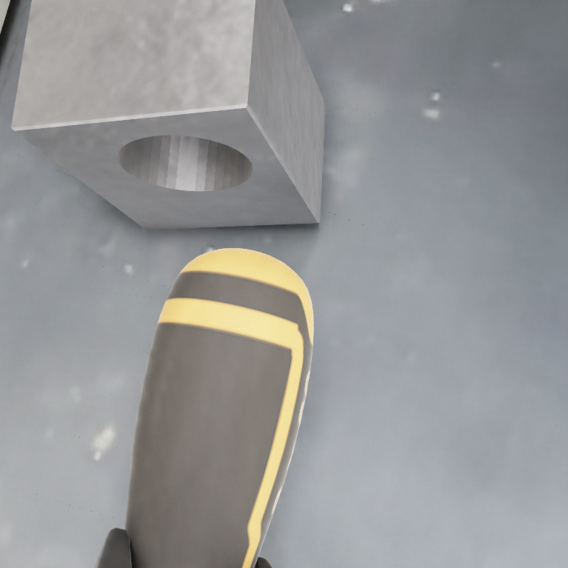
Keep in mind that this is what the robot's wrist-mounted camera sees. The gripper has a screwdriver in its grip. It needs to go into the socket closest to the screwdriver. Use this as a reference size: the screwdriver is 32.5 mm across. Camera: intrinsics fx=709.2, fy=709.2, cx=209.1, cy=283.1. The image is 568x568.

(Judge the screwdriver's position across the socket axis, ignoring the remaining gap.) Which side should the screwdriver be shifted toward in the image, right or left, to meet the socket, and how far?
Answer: Left, 17 mm
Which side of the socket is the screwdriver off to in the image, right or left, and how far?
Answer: Right, 17 mm
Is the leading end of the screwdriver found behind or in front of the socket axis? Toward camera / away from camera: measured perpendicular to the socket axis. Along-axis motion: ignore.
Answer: in front
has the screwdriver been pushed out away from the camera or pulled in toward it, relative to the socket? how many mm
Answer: pulled in toward the camera, 24 mm
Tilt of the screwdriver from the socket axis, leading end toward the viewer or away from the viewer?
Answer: toward
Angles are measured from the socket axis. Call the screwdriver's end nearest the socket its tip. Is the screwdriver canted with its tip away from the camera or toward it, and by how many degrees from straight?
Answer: Tip toward the camera, 2°
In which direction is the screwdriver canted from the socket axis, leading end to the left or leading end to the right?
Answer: right
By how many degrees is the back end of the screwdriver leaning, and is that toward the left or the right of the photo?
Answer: 9°, toward the left.
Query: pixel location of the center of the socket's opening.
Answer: (185, 165)
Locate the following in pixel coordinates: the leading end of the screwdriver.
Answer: (253, 254)
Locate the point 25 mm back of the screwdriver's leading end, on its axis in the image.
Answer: (225, 371)
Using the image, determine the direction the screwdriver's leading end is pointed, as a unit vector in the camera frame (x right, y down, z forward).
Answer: [0.23, -0.95, 0.19]
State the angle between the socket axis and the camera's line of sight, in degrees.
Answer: 67
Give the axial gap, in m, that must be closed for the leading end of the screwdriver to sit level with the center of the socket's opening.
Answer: 0.029 m
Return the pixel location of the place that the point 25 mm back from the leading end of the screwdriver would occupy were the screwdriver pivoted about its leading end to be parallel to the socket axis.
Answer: (244, 374)
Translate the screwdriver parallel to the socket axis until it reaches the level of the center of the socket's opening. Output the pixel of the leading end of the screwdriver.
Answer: (261, 128)
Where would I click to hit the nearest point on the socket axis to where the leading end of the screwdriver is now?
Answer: (174, 275)
